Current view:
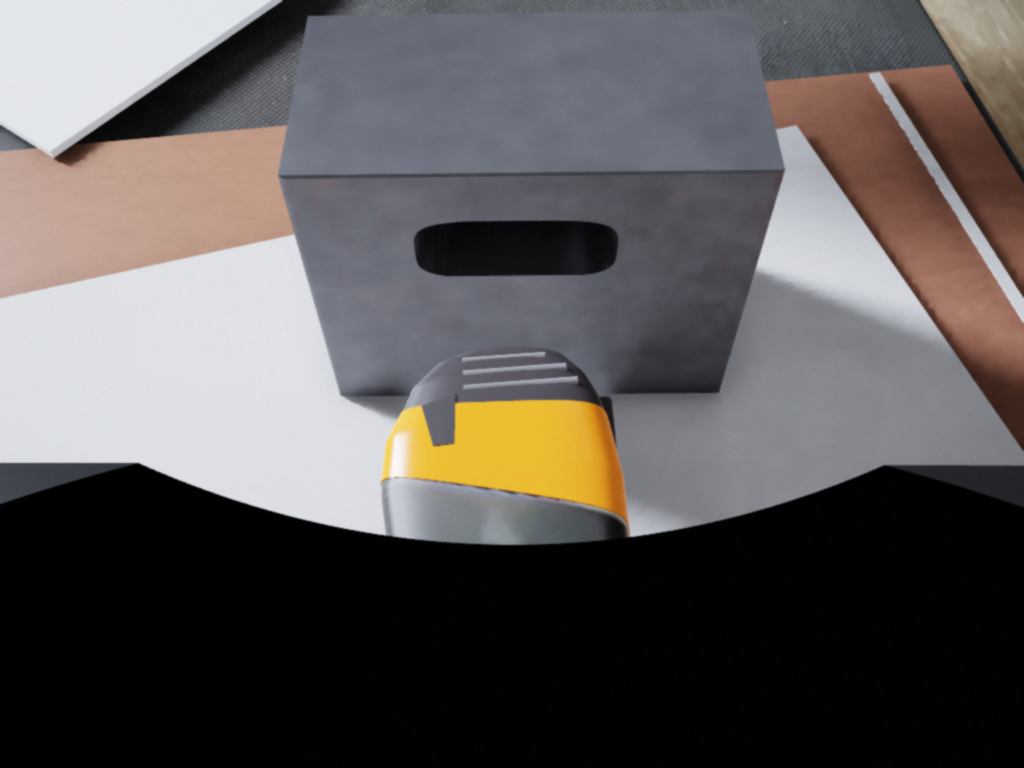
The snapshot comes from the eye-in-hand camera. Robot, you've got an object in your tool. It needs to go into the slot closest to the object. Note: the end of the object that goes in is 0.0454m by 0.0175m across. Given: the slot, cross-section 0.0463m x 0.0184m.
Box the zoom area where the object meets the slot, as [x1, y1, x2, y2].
[190, 160, 700, 670]
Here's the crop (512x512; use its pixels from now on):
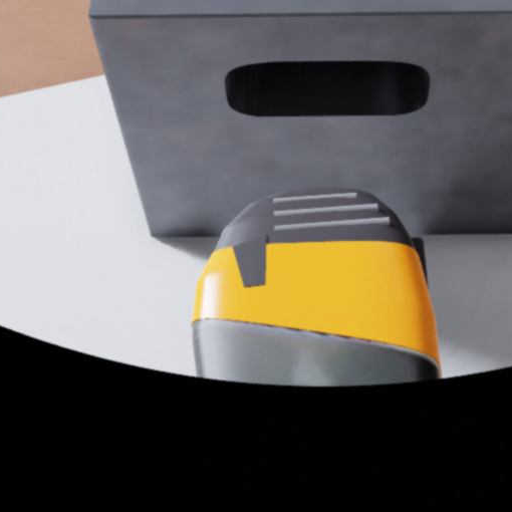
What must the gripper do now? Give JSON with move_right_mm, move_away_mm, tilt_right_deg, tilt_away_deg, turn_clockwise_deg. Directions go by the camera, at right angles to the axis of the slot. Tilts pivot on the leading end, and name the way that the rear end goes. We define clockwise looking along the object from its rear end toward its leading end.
{"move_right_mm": 3.1, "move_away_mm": 3.9, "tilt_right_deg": -1, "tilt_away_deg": 1, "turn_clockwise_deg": 8}
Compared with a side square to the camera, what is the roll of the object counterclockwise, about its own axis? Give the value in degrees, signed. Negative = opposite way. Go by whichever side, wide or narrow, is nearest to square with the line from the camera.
8.7
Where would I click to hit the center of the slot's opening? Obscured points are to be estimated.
(327, 89)
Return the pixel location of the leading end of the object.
(313, 205)
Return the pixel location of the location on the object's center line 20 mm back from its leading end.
(314, 289)
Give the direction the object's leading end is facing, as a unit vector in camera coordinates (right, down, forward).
[-0.02, -0.81, 0.58]
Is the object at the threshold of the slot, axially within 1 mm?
No
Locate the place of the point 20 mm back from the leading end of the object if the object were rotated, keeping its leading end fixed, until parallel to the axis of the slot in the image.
(313, 290)
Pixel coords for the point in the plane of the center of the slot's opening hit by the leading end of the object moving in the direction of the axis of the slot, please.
(313, 77)
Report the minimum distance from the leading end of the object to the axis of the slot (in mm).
5.0
